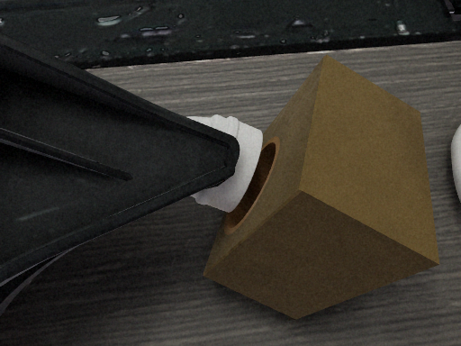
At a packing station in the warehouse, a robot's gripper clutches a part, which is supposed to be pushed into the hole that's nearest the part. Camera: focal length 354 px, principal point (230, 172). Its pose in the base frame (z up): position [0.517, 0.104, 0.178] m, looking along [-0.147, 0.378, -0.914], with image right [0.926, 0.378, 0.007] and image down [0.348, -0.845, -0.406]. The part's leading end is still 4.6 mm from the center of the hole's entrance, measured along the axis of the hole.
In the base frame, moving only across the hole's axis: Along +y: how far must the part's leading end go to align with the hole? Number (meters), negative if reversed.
-0.003

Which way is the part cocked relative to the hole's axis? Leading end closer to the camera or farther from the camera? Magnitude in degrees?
farther, 2°

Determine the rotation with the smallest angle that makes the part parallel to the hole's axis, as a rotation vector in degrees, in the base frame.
[-2, 1, -6]

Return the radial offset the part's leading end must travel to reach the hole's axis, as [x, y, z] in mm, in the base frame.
[-0.2, -3.4, -0.6]

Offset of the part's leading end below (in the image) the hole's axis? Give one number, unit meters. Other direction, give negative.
-0.003

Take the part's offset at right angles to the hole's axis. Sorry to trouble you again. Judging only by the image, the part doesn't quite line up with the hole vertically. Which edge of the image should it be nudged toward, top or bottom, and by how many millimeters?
Bottom, 3 mm

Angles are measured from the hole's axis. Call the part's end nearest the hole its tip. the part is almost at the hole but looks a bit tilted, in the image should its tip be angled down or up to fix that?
its tip should be angled down.

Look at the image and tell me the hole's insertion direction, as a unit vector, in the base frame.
[0.95, 0.00, -0.32]
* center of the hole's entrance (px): (250, 184)
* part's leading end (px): (243, 171)
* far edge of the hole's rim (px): (242, 179)
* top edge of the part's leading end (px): (259, 130)
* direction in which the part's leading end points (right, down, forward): [0.92, 0.36, 0.18]
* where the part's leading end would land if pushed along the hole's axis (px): (254, 176)
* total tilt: 7°
